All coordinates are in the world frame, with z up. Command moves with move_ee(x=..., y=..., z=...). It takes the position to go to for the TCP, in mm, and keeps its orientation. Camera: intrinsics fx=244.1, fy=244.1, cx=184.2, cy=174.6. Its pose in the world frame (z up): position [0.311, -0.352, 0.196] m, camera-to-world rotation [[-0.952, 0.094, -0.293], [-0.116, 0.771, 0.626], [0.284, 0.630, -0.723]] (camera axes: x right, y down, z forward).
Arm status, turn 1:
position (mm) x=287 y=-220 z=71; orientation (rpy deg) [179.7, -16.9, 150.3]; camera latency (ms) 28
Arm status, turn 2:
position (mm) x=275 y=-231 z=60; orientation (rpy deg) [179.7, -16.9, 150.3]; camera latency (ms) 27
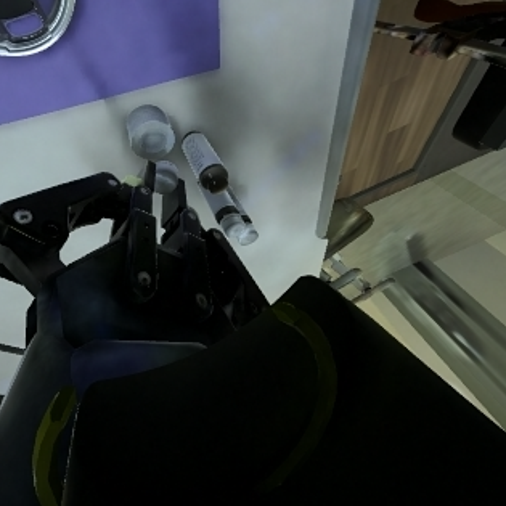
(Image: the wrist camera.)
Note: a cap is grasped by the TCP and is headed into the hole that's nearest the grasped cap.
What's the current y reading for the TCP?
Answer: -231 mm
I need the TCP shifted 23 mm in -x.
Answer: move_ee(x=252, y=-231, z=60)
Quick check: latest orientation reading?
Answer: [179.7, -16.9, 150.3]
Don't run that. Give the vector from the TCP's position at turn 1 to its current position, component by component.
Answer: x=-12 y=-11 z=-11
